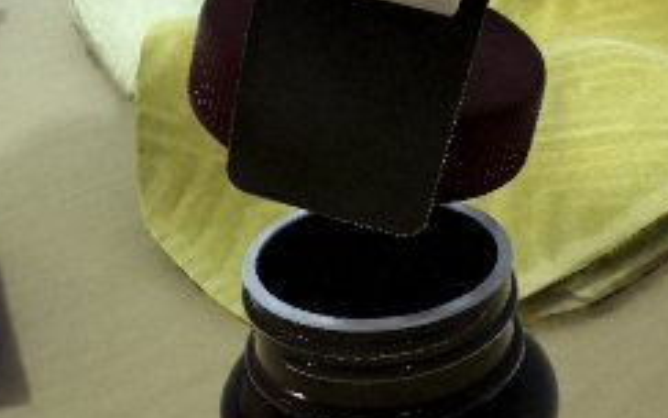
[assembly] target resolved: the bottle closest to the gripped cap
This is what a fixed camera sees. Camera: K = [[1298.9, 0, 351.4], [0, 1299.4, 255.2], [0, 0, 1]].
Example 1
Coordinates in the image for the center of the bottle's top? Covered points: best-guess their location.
(376, 252)

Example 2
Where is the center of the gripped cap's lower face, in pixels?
(359, 111)

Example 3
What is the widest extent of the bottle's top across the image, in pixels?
273

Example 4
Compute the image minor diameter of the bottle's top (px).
134

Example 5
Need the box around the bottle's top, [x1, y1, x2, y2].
[241, 191, 513, 327]

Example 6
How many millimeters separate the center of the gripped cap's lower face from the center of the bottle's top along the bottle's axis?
21.5 mm

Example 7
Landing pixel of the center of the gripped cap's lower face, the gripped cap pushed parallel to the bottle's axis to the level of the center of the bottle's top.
(372, 267)

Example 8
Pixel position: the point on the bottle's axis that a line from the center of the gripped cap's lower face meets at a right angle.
(364, 99)

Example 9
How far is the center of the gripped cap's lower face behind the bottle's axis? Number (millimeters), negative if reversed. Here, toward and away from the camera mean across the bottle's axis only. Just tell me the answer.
-3.6

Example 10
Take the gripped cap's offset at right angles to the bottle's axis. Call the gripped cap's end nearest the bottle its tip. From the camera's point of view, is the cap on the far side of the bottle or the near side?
The near side

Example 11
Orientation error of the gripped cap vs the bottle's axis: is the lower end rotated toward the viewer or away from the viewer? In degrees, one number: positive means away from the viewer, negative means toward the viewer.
5

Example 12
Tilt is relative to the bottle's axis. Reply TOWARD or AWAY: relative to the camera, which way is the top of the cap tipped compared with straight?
TOWARD

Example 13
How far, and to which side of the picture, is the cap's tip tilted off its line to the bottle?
15° to the left

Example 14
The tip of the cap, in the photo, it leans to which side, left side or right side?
left
